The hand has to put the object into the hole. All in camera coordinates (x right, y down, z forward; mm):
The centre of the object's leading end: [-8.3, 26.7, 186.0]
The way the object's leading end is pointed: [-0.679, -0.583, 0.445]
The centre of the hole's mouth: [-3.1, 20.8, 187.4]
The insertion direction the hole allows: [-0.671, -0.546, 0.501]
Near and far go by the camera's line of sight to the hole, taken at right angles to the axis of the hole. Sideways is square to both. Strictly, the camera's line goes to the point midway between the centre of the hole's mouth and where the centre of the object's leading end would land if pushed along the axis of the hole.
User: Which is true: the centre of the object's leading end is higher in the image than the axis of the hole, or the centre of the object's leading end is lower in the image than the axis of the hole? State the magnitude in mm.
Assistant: Lower, 7.9 mm
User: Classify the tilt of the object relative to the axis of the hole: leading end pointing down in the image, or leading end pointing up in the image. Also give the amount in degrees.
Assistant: Up, 1°
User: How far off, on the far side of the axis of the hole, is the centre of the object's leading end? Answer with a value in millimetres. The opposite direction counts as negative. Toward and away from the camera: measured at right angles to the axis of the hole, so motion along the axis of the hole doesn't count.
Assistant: -0.3
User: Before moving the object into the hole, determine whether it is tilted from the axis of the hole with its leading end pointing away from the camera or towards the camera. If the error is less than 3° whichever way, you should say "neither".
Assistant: Towards
